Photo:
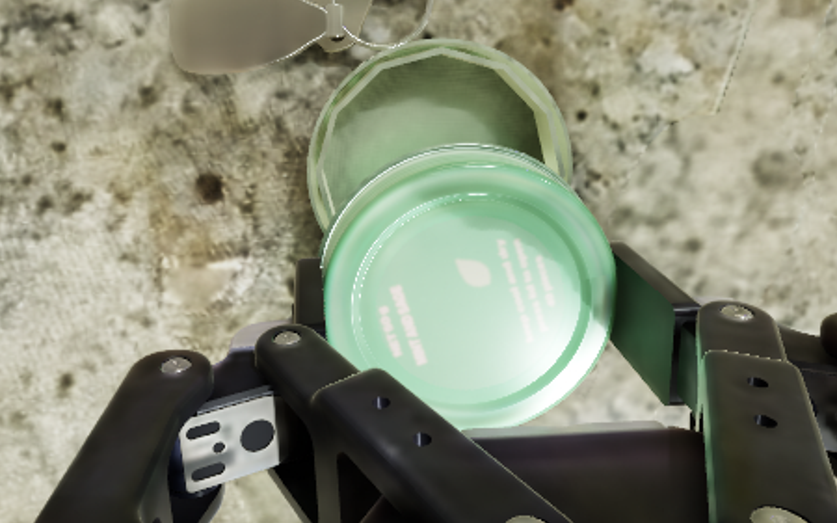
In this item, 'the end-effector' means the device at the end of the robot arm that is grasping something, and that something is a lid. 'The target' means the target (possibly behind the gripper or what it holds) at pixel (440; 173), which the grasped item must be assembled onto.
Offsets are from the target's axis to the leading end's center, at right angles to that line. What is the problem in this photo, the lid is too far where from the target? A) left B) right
B
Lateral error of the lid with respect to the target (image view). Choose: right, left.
Right
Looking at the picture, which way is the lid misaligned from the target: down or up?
Down
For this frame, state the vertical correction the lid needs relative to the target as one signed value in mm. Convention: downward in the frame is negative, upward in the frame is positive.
+27.1 mm
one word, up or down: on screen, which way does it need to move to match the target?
up
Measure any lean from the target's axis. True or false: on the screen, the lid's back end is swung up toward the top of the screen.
False
